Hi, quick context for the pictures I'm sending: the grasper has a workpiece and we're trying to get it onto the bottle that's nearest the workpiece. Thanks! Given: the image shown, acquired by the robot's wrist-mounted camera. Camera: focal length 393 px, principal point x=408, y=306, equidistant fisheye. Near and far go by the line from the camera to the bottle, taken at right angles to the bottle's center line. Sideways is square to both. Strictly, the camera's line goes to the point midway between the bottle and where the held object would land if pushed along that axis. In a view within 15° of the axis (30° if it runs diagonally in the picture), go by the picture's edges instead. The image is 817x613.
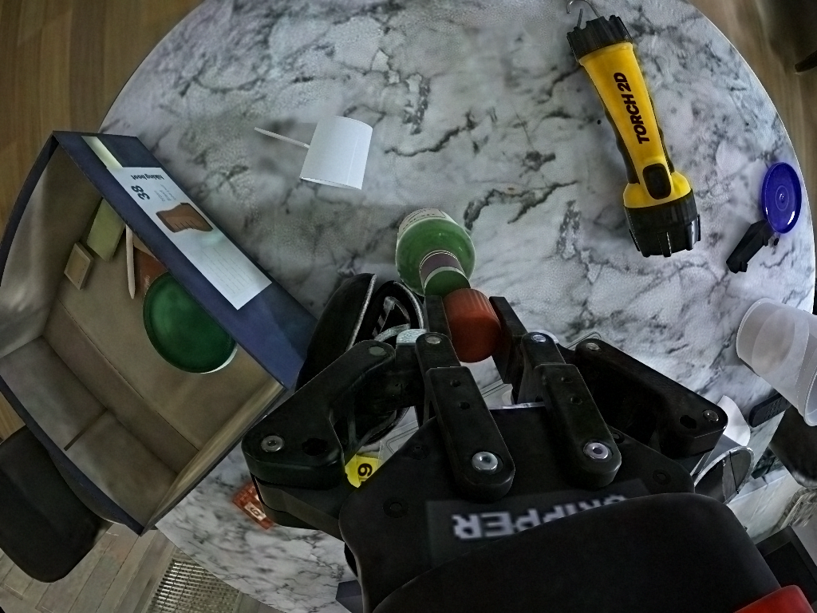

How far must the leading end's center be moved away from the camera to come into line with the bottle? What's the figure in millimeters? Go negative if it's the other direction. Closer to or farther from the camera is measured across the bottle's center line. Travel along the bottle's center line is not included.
-9.4

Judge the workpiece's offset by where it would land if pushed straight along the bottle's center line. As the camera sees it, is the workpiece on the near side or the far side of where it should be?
the far side

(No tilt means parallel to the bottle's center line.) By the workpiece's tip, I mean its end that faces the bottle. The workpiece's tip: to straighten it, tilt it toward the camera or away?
Away, by 7.2°.

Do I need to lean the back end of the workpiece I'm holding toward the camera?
Yes.
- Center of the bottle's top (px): x=448, y=293
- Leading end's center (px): x=464, y=313
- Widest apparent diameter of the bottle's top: 47 px
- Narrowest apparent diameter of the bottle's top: 44 px
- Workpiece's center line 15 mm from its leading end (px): x=470, y=330
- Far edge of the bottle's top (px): x=456, y=313
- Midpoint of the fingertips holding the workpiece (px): x=462, y=317
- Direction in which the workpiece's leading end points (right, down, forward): [-0.03, -0.43, 0.90]
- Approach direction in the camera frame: [0.00, -0.32, 0.95]
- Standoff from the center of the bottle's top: 5.7 mm
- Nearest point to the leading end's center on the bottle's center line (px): x=449, y=296
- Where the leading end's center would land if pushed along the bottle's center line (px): x=462, y=309
